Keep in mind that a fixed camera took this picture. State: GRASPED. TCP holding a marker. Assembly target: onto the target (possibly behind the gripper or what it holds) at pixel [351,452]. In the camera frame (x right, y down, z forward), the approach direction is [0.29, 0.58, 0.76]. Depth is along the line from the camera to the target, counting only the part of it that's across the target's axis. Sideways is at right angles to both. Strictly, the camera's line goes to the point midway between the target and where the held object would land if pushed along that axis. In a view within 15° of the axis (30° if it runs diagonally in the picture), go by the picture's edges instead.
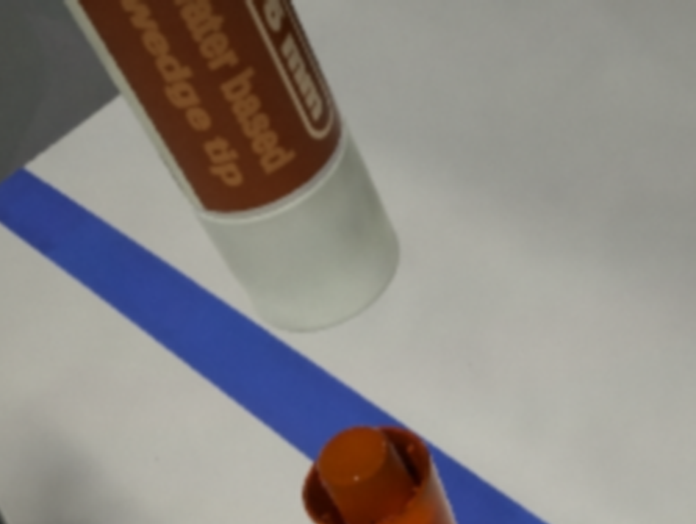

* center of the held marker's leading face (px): (324, 271)
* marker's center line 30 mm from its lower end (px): (201, 38)
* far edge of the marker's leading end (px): (299, 226)
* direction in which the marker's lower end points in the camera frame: [0.28, 0.52, 0.81]
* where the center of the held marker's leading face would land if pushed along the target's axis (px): (410, 444)
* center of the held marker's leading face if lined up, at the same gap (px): (256, 283)
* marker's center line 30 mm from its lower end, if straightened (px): (201, 22)

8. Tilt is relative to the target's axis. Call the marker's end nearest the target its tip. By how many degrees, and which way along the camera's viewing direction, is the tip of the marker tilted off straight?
5° away from the camera

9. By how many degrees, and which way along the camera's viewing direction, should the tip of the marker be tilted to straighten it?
5° toward the camera

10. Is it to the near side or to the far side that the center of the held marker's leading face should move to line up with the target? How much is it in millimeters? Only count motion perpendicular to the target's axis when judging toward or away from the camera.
far side, 3.8 mm

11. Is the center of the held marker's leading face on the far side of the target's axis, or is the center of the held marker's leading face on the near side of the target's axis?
near side
